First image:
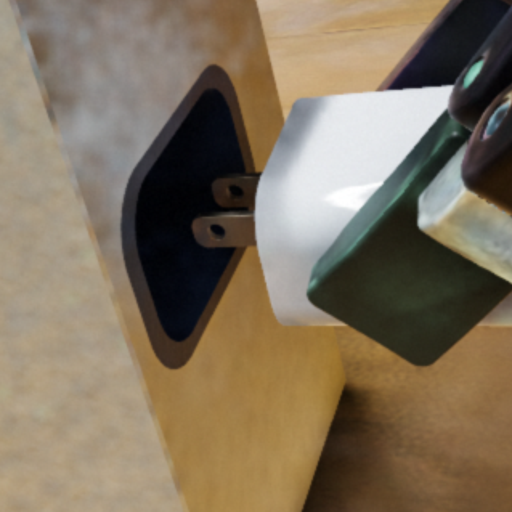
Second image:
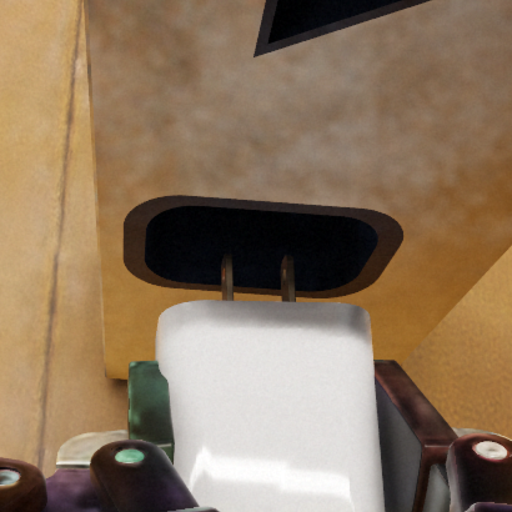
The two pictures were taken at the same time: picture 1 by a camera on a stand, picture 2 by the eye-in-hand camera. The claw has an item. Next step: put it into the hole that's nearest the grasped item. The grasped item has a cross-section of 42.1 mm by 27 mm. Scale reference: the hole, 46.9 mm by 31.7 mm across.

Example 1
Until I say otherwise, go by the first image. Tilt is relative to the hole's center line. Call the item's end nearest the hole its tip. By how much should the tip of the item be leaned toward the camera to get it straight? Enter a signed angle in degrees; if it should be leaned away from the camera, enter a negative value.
-3°
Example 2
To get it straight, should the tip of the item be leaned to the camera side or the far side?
Lean it 3° to the far side.
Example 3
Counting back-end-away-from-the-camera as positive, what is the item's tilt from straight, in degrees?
3 degrees
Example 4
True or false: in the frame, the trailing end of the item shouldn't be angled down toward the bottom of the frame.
False
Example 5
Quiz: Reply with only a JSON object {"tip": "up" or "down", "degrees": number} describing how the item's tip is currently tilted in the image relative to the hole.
{"tip": "down", "degrees": 2}
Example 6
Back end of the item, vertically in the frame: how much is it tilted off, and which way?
2°, up
